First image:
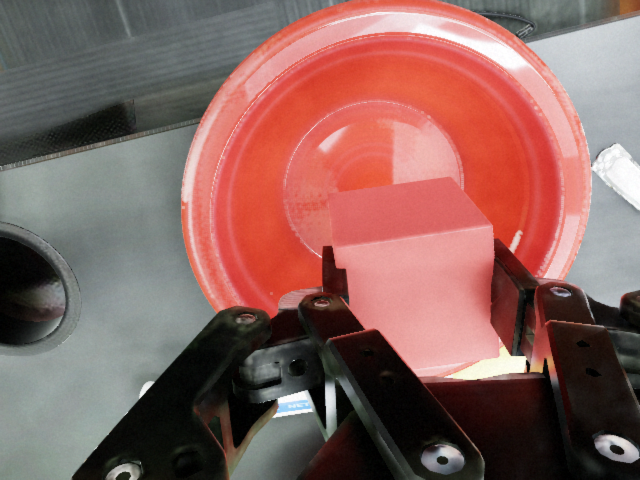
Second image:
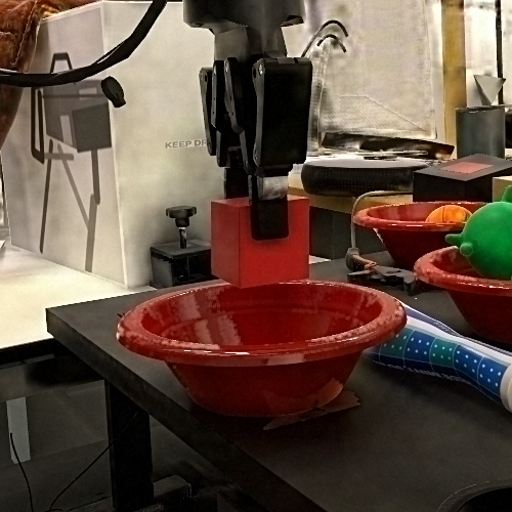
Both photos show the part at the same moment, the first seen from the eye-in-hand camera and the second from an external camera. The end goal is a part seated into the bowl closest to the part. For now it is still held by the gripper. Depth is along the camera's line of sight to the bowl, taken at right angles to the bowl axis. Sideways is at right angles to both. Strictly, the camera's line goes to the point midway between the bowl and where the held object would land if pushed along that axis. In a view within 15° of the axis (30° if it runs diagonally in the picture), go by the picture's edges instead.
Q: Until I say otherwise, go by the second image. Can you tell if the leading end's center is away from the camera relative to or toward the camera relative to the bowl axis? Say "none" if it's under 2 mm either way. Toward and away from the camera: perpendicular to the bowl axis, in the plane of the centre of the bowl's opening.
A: none

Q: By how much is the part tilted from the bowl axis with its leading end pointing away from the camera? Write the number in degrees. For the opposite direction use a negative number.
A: 0

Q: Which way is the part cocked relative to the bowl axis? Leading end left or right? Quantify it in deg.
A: 1° left

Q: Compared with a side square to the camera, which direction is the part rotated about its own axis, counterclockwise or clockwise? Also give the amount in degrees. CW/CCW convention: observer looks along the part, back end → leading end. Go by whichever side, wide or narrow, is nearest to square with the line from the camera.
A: 24° counterclockwise

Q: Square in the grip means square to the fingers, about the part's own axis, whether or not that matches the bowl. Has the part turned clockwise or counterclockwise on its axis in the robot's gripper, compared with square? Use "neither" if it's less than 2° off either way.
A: Counterclockwise

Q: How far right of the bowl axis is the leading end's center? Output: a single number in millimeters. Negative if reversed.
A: -1

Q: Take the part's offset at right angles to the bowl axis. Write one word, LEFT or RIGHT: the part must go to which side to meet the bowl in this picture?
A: RIGHT
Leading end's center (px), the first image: [396, 240]
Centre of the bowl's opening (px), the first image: [387, 225]
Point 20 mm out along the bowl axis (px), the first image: [394, 242]
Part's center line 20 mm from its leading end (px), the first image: [404, 262]
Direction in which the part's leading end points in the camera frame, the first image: [-0.01, -0.38, 0.93]
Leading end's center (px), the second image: [259, 276]
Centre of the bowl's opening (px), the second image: [262, 309]
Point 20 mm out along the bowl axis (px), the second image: [261, 277]
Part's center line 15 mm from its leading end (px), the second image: [258, 252]
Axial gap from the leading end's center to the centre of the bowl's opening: 21 mm
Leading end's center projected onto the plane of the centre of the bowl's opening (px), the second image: [261, 309]
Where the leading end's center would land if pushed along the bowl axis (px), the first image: [388, 223]

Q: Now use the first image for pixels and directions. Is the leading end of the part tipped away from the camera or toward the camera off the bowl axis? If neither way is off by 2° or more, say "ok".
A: ok
